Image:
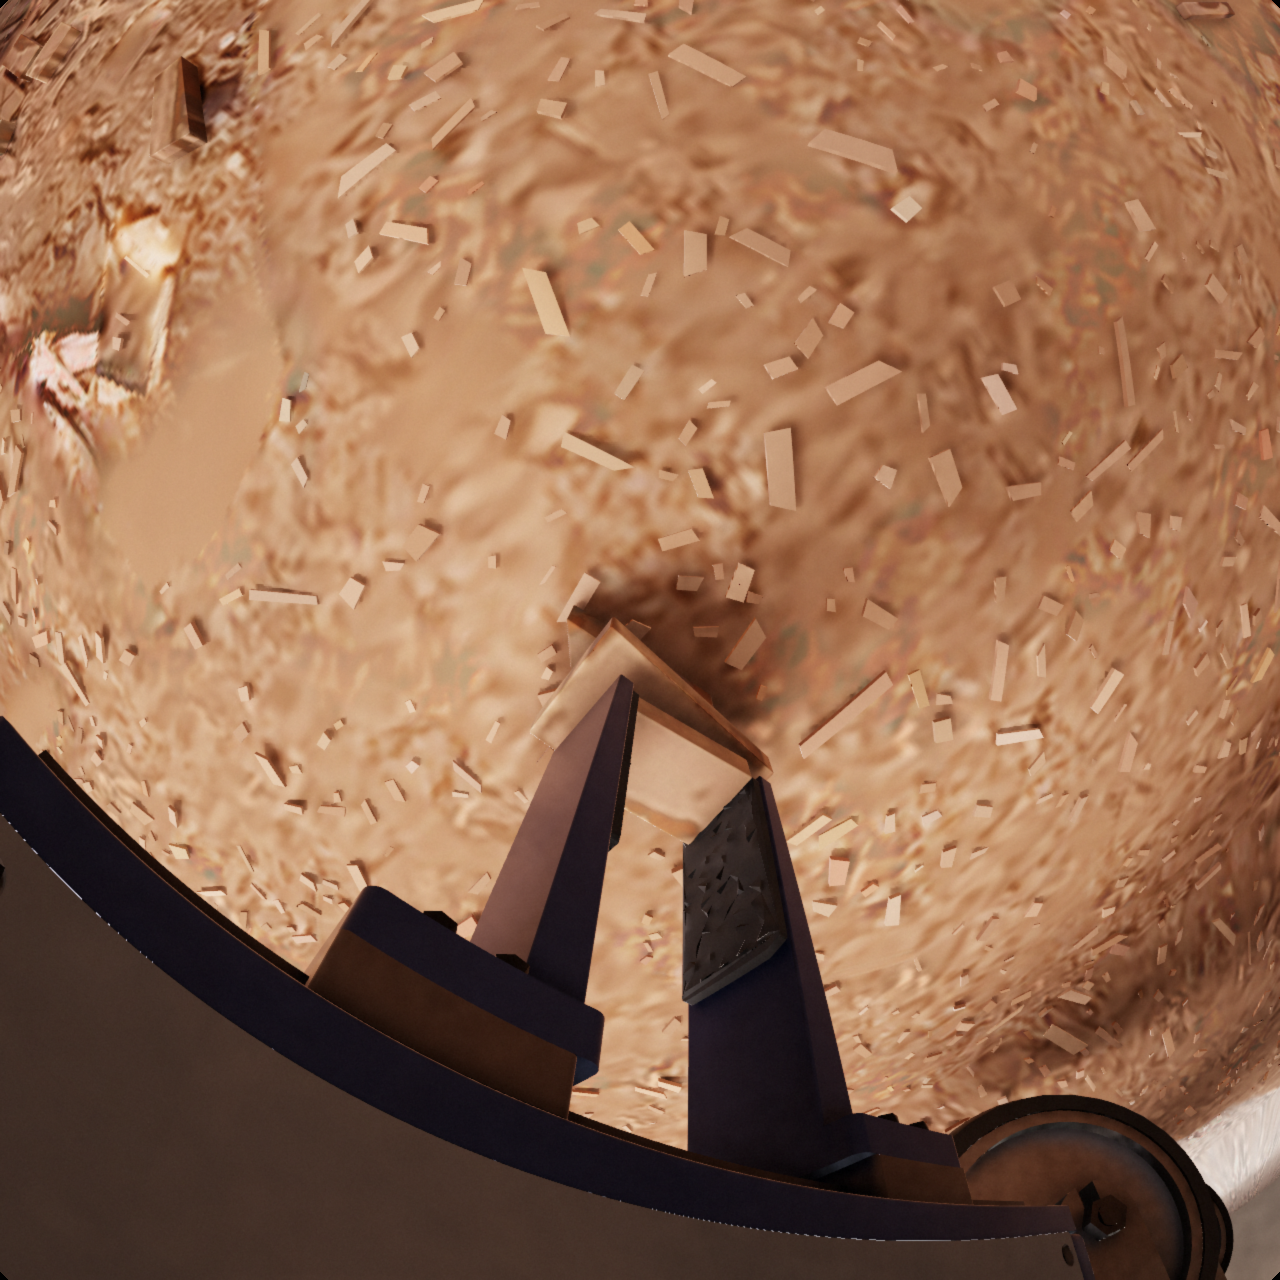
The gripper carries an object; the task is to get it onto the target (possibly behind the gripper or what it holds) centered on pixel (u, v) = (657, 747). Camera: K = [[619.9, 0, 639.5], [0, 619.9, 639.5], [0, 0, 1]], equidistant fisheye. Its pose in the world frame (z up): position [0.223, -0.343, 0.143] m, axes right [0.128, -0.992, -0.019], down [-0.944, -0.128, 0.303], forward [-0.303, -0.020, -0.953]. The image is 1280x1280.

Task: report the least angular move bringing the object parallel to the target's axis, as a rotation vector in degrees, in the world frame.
[0, 0, 0]
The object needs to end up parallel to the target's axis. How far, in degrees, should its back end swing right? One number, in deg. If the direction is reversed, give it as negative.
0
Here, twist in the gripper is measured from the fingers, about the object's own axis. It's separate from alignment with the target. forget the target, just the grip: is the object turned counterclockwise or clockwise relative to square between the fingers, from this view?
counterclockwise
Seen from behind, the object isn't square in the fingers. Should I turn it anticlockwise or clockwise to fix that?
clockwise
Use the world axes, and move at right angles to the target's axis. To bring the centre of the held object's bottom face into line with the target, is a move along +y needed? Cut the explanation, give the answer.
yes
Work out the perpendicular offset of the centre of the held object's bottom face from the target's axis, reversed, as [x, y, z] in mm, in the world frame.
[2.4, 1.5, 0.0]
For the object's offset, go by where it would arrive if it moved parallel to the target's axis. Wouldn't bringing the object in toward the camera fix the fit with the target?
Yes
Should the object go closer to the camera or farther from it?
Closer
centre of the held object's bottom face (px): (662, 762)
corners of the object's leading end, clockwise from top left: (633, 687), (747, 760), (689, 828), (577, 762)
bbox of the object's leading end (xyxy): [577, 687, 747, 828]
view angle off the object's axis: 29°
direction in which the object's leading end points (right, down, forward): [0.01, -0.30, 0.95]
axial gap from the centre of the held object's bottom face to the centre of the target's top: 3 mm
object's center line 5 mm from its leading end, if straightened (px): (663, 772)
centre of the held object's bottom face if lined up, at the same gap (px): (657, 753)
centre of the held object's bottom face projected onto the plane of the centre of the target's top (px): (662, 756)
